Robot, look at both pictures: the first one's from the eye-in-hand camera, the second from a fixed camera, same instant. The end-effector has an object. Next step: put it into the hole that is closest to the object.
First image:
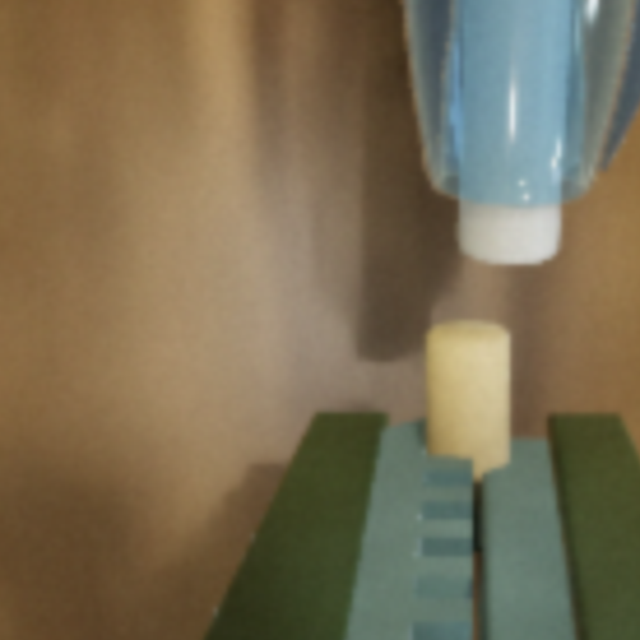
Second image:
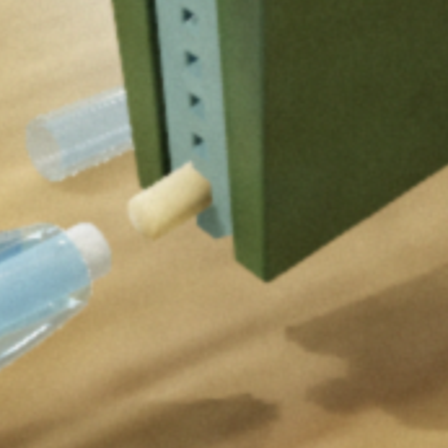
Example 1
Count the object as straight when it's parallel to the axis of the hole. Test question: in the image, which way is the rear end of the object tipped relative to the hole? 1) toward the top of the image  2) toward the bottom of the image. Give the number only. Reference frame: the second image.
1
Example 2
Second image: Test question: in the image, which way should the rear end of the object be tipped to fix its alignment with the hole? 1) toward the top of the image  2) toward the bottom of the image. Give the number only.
2
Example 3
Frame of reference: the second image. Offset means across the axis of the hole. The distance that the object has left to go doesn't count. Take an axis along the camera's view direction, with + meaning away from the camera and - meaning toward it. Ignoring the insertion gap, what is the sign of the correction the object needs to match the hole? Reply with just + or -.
+
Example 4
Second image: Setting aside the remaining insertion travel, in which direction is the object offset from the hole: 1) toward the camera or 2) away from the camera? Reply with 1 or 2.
1
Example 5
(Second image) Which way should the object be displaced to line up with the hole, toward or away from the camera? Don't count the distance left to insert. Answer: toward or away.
away
